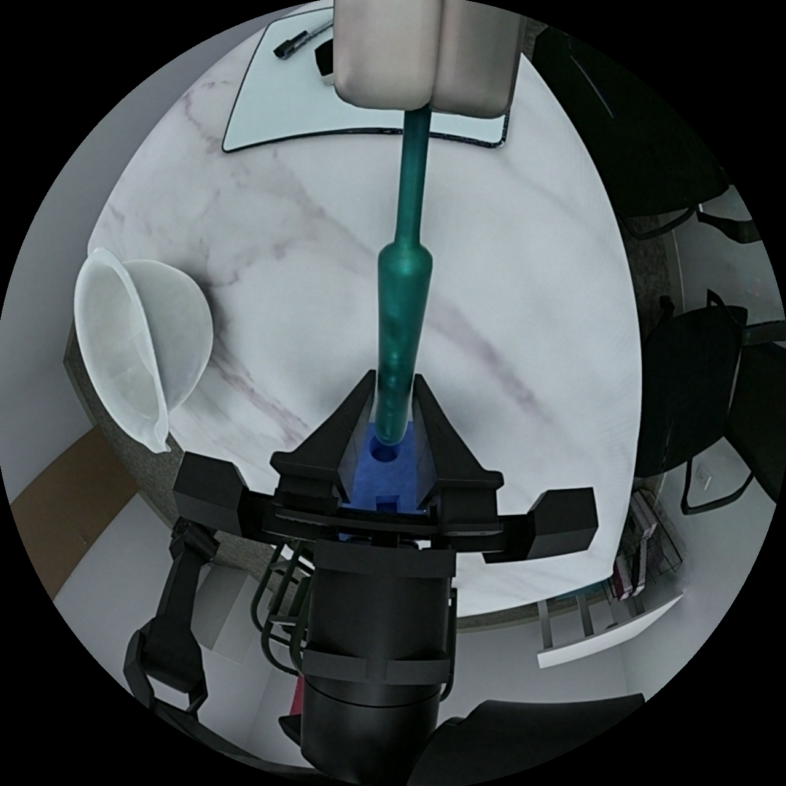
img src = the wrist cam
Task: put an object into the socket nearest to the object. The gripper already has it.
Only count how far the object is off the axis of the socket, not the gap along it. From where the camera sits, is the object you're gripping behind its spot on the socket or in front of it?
Behind
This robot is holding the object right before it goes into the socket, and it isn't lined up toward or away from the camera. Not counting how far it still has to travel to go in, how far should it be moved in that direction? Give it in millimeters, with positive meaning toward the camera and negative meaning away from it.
+3.5 mm
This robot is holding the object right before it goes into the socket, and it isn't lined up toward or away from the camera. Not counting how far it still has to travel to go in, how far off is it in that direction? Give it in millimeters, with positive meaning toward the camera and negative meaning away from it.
-3.5 mm
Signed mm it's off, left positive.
-2.6 mm
